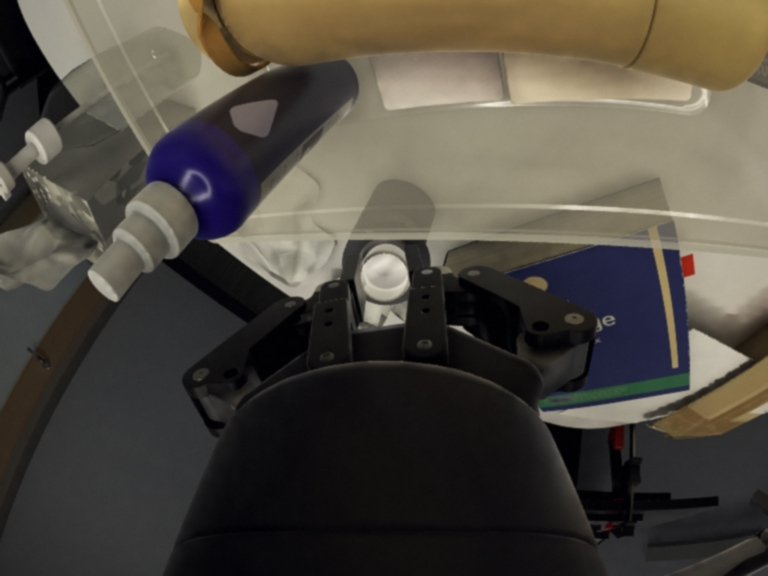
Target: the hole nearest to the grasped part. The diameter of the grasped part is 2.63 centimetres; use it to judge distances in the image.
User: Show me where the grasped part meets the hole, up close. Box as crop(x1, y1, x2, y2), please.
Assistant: crop(330, 220, 430, 320)
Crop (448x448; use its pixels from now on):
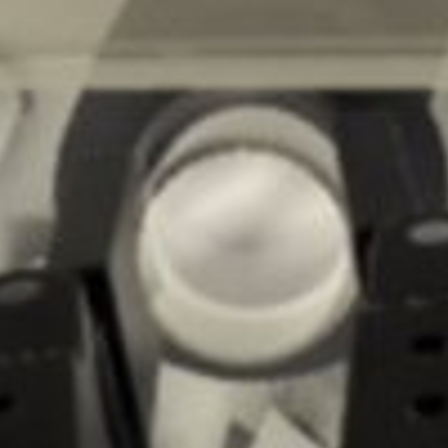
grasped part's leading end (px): (252, 208)
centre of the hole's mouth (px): (252, 200)
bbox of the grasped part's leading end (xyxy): [150, 107, 354, 309]
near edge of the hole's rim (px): (249, 87)
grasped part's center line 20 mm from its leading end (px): (248, 229)
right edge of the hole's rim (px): (368, 197)
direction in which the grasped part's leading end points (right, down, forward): [0.03, -0.18, 0.98]
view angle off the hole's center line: 17°
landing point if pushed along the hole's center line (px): (252, 198)
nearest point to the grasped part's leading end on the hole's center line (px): (252, 211)
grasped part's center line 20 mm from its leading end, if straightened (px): (254, 260)

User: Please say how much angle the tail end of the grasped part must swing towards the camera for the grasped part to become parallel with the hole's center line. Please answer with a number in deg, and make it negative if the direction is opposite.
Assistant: -10

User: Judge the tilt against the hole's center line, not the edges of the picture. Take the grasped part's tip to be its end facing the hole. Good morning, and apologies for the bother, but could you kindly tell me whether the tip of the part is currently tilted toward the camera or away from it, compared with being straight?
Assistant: Away

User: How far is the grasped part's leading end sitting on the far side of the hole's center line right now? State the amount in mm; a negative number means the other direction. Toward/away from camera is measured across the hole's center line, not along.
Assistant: 0

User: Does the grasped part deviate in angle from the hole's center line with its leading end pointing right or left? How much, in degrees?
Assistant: 2° right
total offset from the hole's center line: 0 mm
